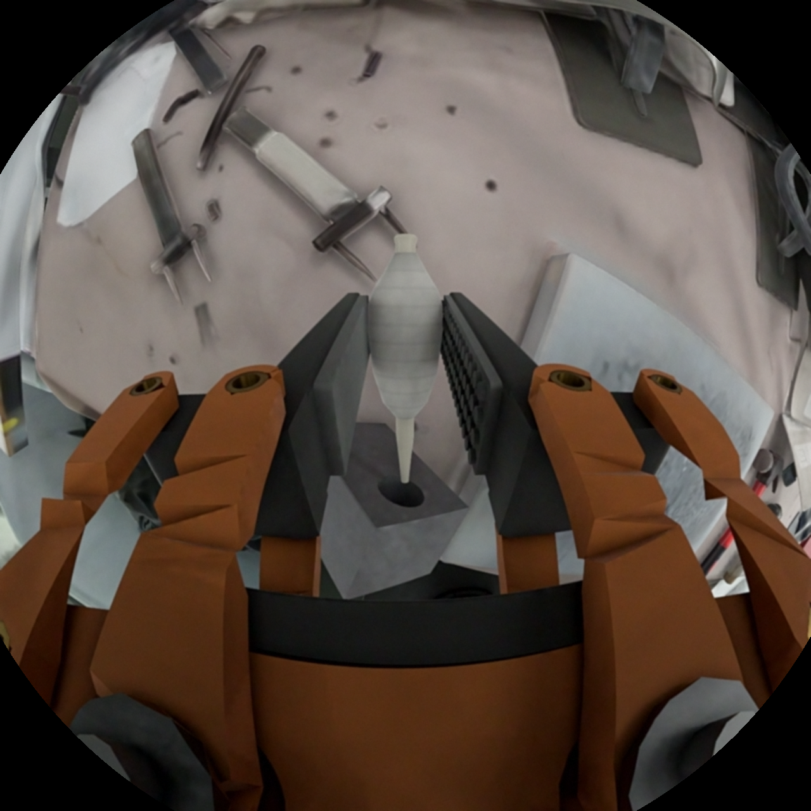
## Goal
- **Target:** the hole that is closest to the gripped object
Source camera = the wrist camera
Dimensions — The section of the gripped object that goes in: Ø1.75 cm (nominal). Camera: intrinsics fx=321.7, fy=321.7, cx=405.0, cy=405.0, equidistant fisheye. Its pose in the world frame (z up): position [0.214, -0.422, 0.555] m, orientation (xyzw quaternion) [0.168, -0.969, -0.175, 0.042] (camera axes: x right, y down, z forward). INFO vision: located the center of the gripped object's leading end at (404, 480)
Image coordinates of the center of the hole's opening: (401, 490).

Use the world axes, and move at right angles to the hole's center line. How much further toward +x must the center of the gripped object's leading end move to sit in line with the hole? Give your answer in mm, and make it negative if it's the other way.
-0.1
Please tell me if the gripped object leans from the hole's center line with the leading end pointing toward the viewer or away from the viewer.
away
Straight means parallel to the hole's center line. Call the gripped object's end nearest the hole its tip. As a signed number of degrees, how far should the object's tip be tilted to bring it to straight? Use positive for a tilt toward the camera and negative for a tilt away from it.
+5°
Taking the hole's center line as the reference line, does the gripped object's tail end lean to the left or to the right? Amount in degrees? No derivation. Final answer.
19 deg left
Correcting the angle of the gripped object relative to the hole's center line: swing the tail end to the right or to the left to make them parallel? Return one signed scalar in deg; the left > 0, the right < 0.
-19
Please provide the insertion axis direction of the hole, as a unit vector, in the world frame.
[0.00, 1.00, 0.00]
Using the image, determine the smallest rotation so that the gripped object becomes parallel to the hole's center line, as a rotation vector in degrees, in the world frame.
[0, 0, -20]
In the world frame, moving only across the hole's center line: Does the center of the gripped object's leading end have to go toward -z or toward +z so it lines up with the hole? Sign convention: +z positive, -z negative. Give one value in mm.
0.8
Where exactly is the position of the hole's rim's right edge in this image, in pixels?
(424, 500)
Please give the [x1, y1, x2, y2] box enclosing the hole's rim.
[377, 475, 424, 507]
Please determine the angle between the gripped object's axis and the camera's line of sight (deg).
56
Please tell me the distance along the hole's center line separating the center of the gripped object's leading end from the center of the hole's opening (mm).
4.4
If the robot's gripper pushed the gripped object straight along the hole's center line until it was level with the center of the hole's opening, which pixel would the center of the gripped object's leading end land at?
(401, 489)
